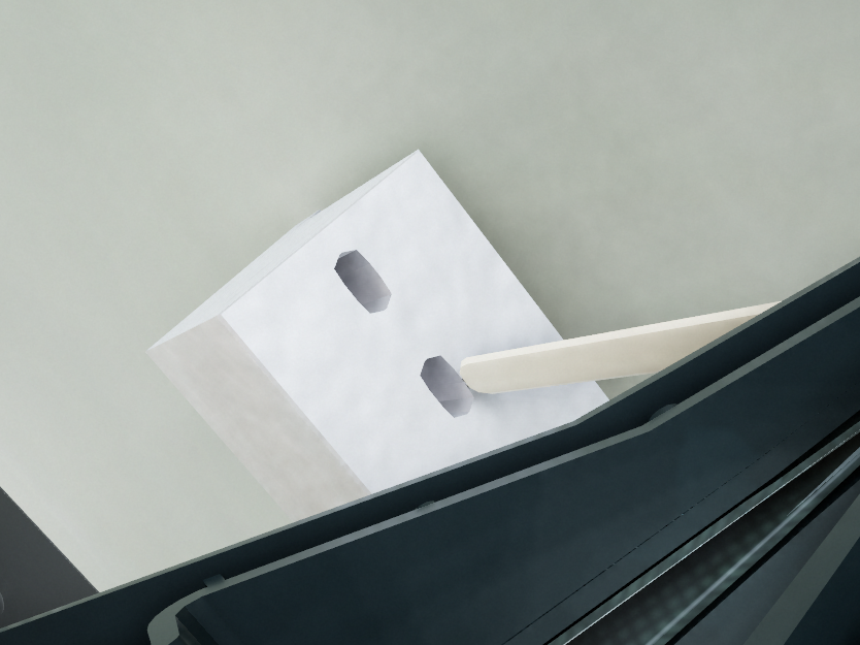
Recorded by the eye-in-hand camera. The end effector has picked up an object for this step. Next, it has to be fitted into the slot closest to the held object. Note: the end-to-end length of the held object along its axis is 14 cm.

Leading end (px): (465, 378)
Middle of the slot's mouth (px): (447, 386)
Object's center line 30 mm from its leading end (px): (639, 350)
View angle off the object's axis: 39°
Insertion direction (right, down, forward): [-0.45, 0.13, 0.88]
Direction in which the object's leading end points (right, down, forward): [-0.61, 0.15, 0.77]
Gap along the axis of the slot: 1.7 mm
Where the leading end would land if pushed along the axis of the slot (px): (459, 378)
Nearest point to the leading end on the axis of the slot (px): (453, 385)

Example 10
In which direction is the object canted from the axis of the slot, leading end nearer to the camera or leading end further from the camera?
Nearer

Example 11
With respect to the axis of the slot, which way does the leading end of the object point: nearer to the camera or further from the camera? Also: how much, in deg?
Nearer, 11°

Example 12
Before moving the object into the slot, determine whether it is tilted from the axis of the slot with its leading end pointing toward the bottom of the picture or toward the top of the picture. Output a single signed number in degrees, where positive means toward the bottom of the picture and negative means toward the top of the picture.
0

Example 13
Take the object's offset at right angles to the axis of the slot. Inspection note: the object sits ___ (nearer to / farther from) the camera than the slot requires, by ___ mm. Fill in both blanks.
Farther from, 1.8 mm

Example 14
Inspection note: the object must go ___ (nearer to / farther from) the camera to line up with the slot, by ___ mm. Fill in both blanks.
Nearer to, 1.8 mm
